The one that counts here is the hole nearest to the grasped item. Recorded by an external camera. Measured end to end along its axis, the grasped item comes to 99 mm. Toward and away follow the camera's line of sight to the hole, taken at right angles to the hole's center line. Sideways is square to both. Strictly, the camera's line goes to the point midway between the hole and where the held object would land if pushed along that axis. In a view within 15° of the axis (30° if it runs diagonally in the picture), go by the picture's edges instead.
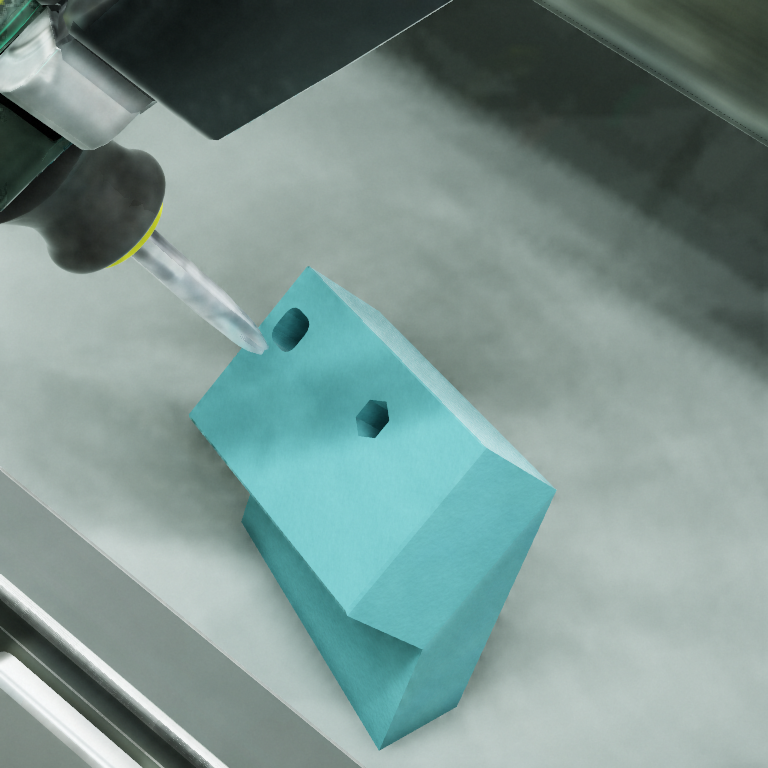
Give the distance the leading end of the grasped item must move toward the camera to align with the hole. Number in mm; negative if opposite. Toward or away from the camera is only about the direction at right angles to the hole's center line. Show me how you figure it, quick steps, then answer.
Leading end at (263,348), hole at (290,329)
Gap along the axis ≈ 6.1 mm
Pushed straight in, it lands at (285,361)
Its miss has a component of 11.3 px toward the camera
Scale that way ≈ 3.74 px/mm
Offset = 11.3 / 3.74 = 3.0 mm
So: -3.0
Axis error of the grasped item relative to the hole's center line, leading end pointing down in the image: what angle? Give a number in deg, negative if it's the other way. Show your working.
Leading end at (263,348)
50 mm back along its center line: (73,180)
If it were straight, that would be at (62,231)
The difference has a component of 49.7 px up in the image
At about 6.19 px/mm, that's 49.7 / 6.19 = 8.0 mm
Its rear end leans asin(8.0 / 50) = 9° that way, so its leading end points down in the image
So: +9
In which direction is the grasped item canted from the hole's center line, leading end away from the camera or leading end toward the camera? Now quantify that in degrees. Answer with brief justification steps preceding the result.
If it were straight, the grasped item would be seen about 48° from end-on
It's seen about 56° from end-on
Its rear end leans 56 - 48 = 8° away from the camera, so its leading end points toward the camera
So: Toward, 8°
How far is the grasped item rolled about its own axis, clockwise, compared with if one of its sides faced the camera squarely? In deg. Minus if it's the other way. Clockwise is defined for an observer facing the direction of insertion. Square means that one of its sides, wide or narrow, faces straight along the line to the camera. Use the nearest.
+12
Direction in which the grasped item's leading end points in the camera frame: [0.58, 0.54, 0.61]
